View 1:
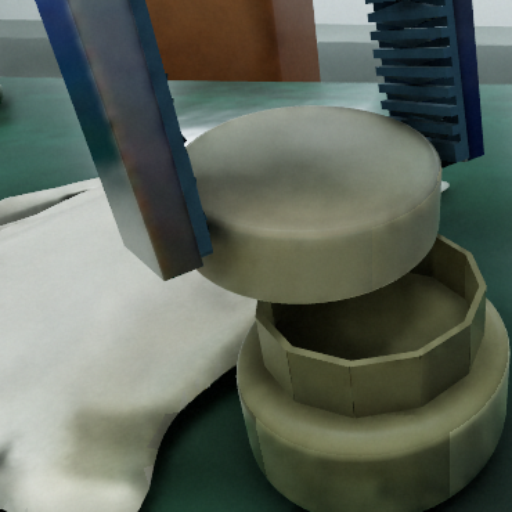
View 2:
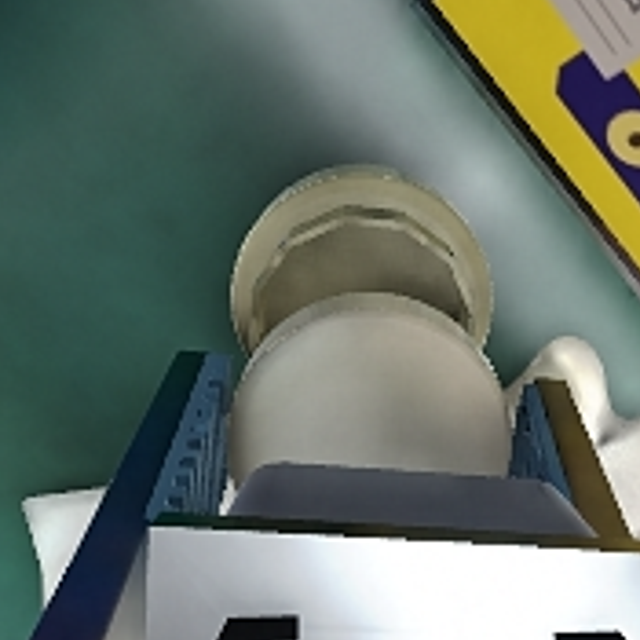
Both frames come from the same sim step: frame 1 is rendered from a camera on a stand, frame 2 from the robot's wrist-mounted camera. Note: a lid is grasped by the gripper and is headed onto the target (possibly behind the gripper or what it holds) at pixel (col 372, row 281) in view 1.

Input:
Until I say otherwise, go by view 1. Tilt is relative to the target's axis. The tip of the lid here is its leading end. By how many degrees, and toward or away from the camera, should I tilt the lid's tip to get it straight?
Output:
5 degrees, toward the camera.

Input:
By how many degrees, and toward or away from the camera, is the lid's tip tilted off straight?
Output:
5 degrees, away from the camera.

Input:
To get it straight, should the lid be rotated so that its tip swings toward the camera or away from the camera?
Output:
Toward the camera

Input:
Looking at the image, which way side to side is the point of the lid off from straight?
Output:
Left

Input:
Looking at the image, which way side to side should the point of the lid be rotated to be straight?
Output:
Right

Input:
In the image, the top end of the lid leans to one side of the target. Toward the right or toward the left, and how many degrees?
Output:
Toward the right, 3°

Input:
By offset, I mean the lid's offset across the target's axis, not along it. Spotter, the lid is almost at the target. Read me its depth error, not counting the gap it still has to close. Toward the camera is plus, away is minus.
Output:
-12.2 mm

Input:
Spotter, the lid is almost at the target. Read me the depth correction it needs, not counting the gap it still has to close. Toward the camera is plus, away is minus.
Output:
+12.2 mm

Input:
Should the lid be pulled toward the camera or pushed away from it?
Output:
pulled

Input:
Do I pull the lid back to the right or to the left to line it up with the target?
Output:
right

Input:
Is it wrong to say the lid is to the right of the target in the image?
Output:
Yes
